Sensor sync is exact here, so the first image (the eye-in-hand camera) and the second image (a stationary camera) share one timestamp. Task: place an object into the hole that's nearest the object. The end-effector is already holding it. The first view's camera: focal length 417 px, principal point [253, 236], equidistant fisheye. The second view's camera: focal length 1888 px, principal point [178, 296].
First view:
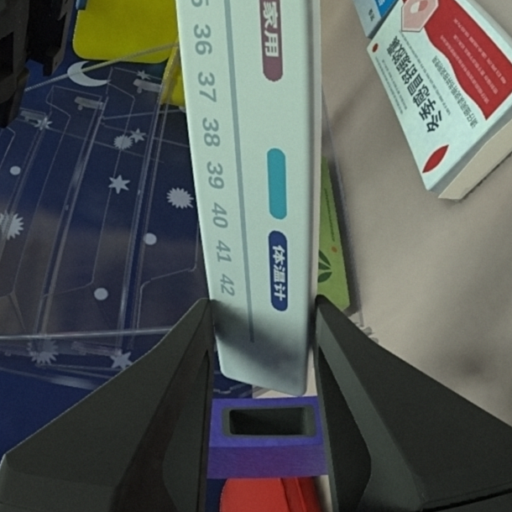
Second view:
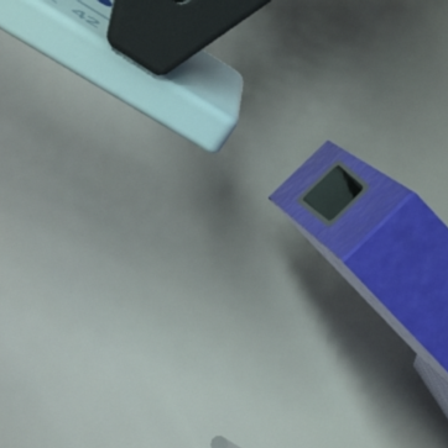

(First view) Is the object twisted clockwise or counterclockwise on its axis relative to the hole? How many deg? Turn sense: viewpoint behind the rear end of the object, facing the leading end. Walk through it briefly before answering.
Across its leading end, its midline runs from [228, 370] to [307, 388]
Matched to the hole, that would run from [225, 380] to [308, 377]
So it's rolled about 19° clockwise
Final answer: clockwise, 19 degrees

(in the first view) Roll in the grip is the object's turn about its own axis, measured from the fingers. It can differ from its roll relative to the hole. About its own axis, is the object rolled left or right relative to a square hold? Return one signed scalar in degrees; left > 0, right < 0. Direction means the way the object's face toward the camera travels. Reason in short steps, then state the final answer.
Across its leading end, its midline runs from [228, 370] to [307, 388]
Square in the fingers, that would run from [225, 381] to [308, 377]
So it's rolled about 19° left
Final answer: 19

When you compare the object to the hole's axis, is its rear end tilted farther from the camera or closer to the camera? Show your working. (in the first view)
If it were straight, the object would be seen about 26° from end-on
It's seen about 41° from end-on
Its rear end leans 41 - 26 = 15° farther from the camera, so its leading end points closer to the camera
Final answer: farther

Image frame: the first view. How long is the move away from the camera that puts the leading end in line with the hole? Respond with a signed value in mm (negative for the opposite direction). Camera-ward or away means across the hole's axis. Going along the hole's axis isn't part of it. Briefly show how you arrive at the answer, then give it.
The first view: leading end at [266, 379], hole at [268, 422]
The second view: leading end at [233, 116], hole at [333, 192]
Let g be the gap along the axis, d the offset away from the first view's camera, and s the offset to the right in the first view
s ≈ 0.3 mm
In the first view it looks 14.3 mm out along the axis: 0.34 g + 0.94 d = 14.3
In the second view it looks 27.6 mm out along the axis: 0.96 g - 0.02 d + 0.27 s = 27.6
Solving: g = 28.8 mm, d = 4.8 mm
Final answer: -4.8
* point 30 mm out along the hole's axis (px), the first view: [266, 391]
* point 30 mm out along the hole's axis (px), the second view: [245, 98]
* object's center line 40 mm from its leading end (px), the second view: [80, 23]
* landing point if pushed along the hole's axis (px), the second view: [318, 206]
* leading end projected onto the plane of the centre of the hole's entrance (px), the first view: [268, 411]
